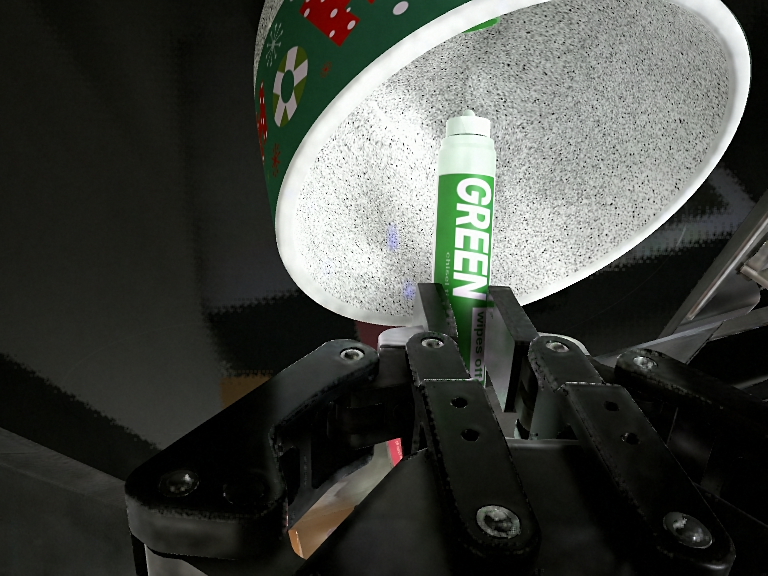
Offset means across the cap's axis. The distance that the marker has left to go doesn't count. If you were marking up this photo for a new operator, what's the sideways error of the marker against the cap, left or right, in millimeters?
Left, 4.4 mm
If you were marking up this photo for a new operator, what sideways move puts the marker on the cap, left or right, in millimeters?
Right, 4.4 mm
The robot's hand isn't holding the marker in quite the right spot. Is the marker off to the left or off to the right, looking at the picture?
It's off to the left.
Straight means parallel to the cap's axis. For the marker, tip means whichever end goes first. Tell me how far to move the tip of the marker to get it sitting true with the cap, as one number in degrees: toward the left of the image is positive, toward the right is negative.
10°
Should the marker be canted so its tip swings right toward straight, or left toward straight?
Left
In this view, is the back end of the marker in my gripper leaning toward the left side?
Yes
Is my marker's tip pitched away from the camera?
Yes.
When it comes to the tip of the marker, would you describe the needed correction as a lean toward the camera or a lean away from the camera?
Toward
